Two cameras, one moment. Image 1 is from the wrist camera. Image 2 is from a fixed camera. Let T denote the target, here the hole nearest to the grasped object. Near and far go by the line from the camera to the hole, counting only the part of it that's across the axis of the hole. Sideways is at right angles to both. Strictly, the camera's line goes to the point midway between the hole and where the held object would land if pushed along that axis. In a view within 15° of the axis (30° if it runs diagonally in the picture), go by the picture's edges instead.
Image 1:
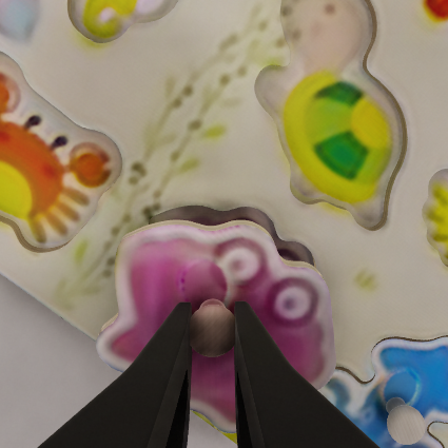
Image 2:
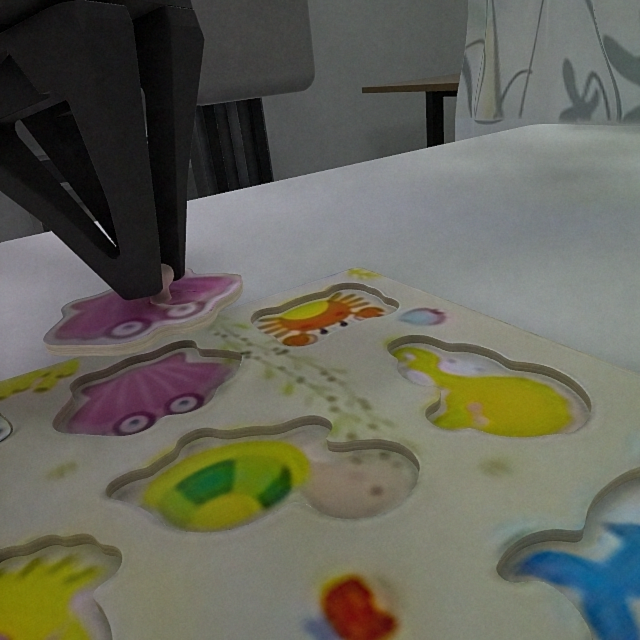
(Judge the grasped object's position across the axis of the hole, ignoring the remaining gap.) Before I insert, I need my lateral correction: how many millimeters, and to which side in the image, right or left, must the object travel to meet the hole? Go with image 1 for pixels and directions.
3.0 mm, right
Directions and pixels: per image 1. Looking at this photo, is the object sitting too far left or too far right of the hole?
It's sitting too far left.
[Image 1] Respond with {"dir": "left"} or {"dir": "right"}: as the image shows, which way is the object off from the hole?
{"dir": "left"}
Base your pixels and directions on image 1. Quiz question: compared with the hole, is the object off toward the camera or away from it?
Toward it
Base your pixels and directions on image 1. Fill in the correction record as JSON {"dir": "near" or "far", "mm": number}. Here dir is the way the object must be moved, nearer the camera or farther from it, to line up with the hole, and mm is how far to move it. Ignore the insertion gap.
{"dir": "far", "mm": 5.4}
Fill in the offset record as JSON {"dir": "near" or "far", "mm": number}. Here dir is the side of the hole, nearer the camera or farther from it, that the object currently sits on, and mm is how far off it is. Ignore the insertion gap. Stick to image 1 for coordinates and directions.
{"dir": "near", "mm": 5.4}
